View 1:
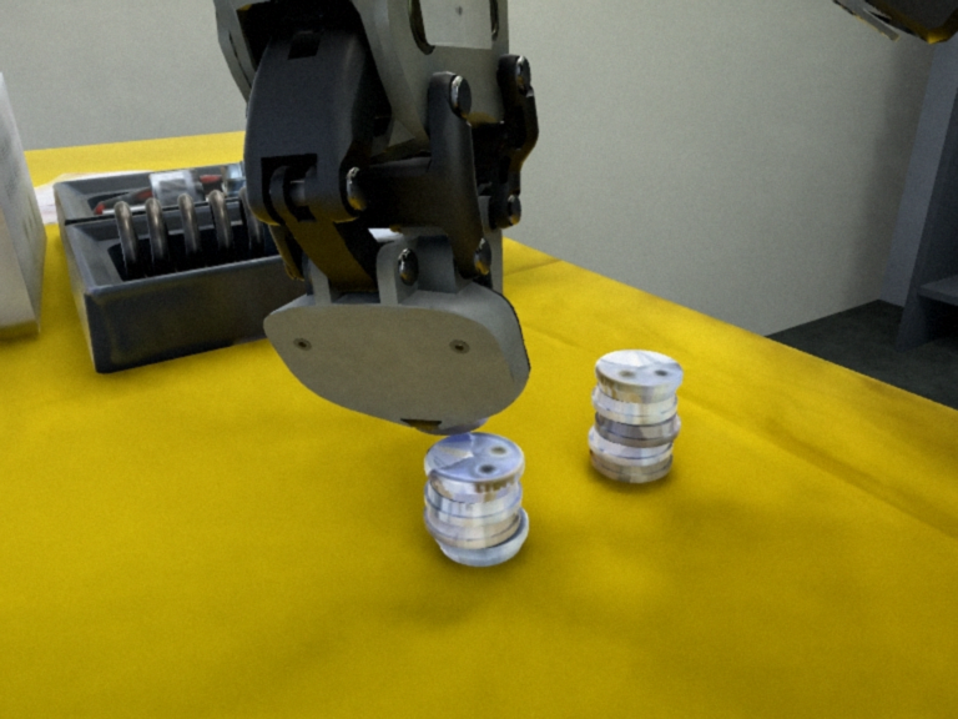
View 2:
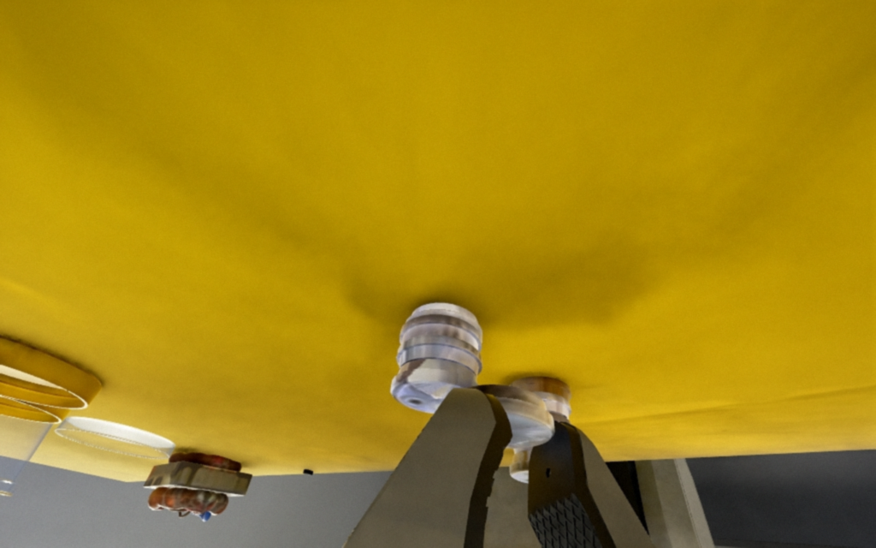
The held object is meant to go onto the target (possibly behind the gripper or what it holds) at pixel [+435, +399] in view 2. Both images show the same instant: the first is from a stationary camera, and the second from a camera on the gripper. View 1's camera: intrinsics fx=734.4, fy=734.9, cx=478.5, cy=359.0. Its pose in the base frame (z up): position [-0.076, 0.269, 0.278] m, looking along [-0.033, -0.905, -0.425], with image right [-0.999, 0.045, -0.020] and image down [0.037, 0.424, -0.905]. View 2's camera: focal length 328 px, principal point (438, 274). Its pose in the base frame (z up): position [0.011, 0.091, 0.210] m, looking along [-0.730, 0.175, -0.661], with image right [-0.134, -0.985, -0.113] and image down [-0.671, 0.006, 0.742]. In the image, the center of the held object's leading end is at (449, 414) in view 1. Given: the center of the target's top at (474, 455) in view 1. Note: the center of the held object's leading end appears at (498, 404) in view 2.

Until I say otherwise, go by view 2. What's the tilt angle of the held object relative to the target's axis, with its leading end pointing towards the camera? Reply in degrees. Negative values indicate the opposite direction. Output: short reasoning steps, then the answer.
If it were straight, the held object would be seen about 69° from end-on
It's seen about 68° from end-on
Its tail end leans 69 - 68 = 1° closer to the camera, so its leading end points farther from the camera
Answer: -1

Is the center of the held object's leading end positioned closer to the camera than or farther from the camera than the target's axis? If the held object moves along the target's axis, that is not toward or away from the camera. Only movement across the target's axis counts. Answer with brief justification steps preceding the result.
View 2: leading end at (498, 404), target at (435, 399)
View 1: leading end at (449, 414), target at (474, 455)
Let g be the gap along the axis, d the offset away from view 2's camera, and s the offset to the right in view 2
s ≈ 16.9 mm
In view 2 it looks -0.8 mm out along the axis: 0.94 g + 0.35 d - 0.03 s = -0.8
In view 1 it looks -6.6 mm across the axis (right is positive): 1.0 d + 0.07 s = -6.6
Solving: g = 2.6 mm, d = -7.8 mm
Answer: closer

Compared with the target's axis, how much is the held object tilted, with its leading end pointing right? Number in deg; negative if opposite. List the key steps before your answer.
Leading end at (498, 404)
10 mm back along its center line: (498, 447)
If it were straight, that would be at (498, 447)
The difference has a component of 0.4 px left
At about 4.35 px/mm, that's 0.4 / 4.35 = 0.1 mm
Its tail end leans asin(0.1 / 10) = 1° that way, so its leading end points right
Answer: 1

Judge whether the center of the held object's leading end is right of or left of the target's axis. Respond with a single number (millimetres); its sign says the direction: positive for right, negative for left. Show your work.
Leading end at (498, 404), target at (435, 399)
Gap along the axis ≈ 2.7 mm
Pushed straight on, it lands at (498, 394)
Its miss has a component of 62.7 px right
Scale that way ≈ 3.71 px/mm
Offset = 62.7 / 3.71 = 16.9 mm
Answer: 16.9

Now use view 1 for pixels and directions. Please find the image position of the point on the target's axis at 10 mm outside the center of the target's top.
(473, 421)

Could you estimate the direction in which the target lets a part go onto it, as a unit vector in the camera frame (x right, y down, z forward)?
[0.02, 0.91, 0.42]

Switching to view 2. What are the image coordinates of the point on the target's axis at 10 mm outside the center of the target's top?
(430, 437)

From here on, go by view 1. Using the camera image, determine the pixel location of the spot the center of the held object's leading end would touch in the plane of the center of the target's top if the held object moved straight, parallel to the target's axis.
(449, 422)

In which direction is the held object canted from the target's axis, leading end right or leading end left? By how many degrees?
1 degree right
